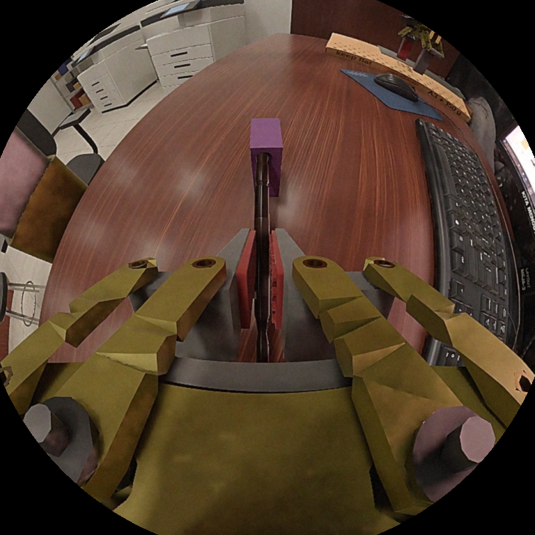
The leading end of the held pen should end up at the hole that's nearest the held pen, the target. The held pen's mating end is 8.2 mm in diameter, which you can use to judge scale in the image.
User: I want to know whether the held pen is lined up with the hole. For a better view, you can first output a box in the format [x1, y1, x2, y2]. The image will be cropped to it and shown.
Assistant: [210, 120, 310, 220]
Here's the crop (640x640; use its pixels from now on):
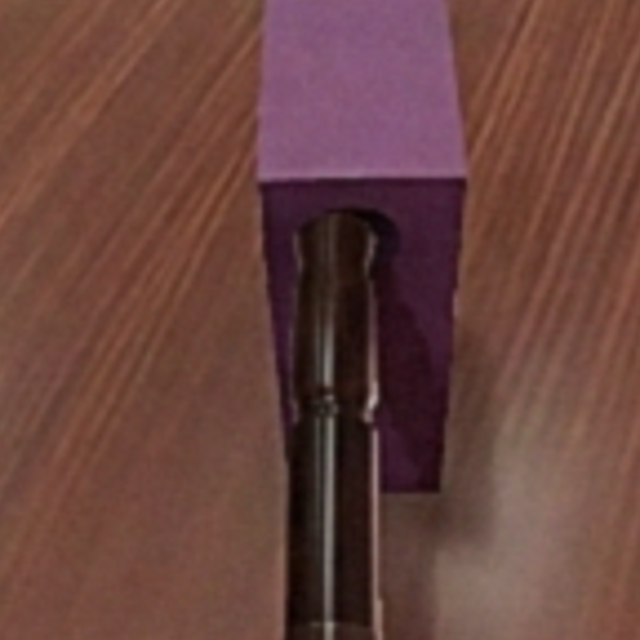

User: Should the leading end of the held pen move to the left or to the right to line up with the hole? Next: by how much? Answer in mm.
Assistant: Right, 1.9 mm

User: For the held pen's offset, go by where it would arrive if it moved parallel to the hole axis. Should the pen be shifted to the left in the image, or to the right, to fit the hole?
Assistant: It should be shifted to the right.

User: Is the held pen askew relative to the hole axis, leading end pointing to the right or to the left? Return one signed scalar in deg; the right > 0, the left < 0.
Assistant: 1

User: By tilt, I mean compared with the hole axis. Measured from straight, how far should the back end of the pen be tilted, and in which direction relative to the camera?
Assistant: 13°, toward the camera

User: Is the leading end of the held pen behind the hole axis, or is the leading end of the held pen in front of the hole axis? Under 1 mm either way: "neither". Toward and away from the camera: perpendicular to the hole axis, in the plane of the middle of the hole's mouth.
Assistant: In front

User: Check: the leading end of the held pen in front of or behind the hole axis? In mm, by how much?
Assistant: In front, 3.1 mm

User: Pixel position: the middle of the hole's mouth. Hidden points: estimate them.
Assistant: (352, 240)

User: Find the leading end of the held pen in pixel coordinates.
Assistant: (334, 230)

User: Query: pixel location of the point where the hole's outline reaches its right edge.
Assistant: (401, 240)

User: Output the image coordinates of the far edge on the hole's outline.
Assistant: (353, 273)

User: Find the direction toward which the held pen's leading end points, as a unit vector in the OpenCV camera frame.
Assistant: [0.00, -1.00, 0.02]

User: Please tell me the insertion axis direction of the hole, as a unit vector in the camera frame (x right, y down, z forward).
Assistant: [-0.02, -0.97, 0.25]

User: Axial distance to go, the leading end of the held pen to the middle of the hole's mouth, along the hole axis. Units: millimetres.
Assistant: 1.6 mm

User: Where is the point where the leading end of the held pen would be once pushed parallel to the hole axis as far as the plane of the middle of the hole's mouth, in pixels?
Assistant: (334, 220)
